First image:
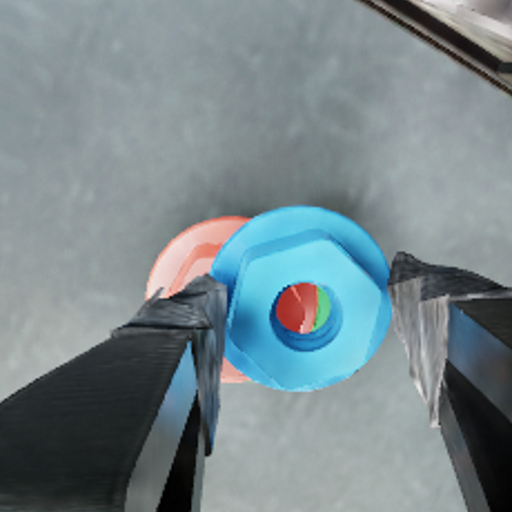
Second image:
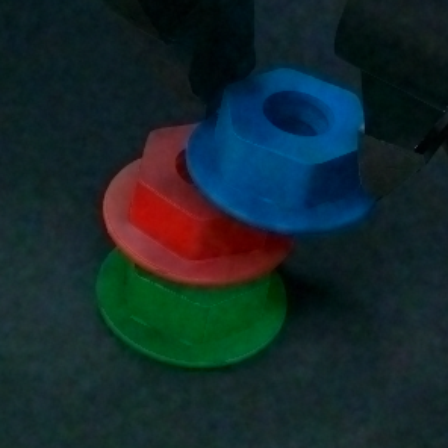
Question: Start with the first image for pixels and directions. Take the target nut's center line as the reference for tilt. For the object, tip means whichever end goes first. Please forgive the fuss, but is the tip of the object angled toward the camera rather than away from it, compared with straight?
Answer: No
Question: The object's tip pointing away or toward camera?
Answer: away
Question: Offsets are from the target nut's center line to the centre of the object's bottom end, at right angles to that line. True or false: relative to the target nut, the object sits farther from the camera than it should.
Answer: False
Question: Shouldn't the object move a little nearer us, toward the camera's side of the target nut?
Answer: No
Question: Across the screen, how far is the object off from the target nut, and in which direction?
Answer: 12 mm to the right
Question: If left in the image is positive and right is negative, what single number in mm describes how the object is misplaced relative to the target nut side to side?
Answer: -12 mm
